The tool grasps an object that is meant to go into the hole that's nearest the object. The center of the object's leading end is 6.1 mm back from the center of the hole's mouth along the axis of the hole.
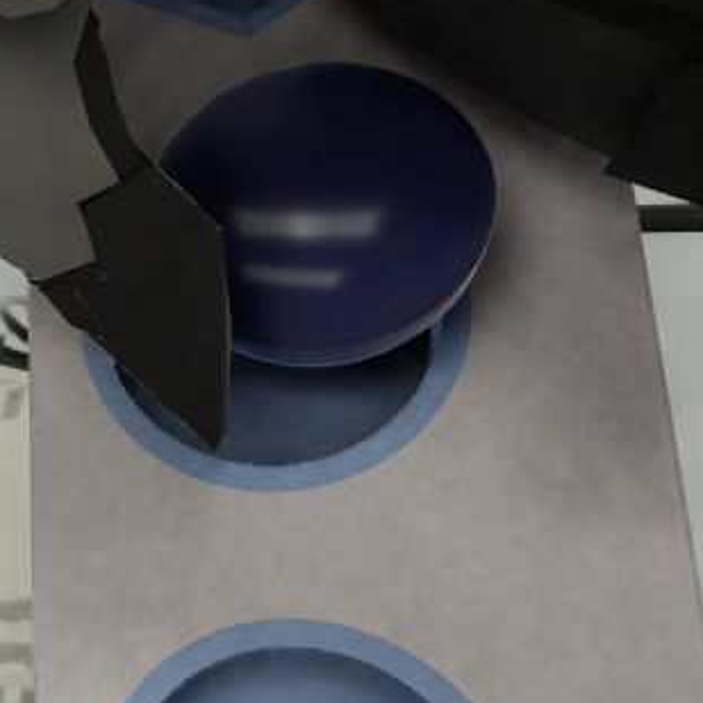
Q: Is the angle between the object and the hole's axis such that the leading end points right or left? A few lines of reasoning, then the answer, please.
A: Leading end at (310, 232)
10 mm back along its center line: (312, 175)
If it were straight, that would be at (316, 189)
The difference has a component of 4.5 px left
At about 12.04 px/mm, that's 4.5 / 12.04 = 0.4 mm
Its back end leans asin(0.4 / 10) = 2° that way, so its leading end points right
Answer: Right
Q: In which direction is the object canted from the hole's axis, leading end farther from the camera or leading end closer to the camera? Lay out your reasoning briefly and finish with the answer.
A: Leading end at (310, 232)
10 mm back along its center line: (312, 175)
If it were straight, that would be at (316, 189)
The difference has a component of 14.9 px farther from the camera
At about 10.52 px/mm, that's 14.9 / 10.52 = 1.4 mm
Its back end leans asin(1.4 / 10) = 8° that way, so its leading end points closer to the camera
Answer: Closer
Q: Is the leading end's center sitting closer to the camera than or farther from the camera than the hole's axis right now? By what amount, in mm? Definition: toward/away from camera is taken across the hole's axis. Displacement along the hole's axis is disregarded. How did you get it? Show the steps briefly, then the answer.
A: Leading end at (310, 232), hole at (265, 308)
Gap along the axis ≈ 6.1 mm
Pushed straight in, it lands at (307, 255)
Its miss has a component of 54.9 px farther from the camera
Scale that way ≈ 9.32 px/mm
Offset = 54.9 / 9.32 = 5.9 mm
Answer: Farther, 5.9 mm
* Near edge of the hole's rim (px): (251, 465)
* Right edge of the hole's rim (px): (441, 318)
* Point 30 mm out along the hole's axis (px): (269, 184)
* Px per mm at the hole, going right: 10.3
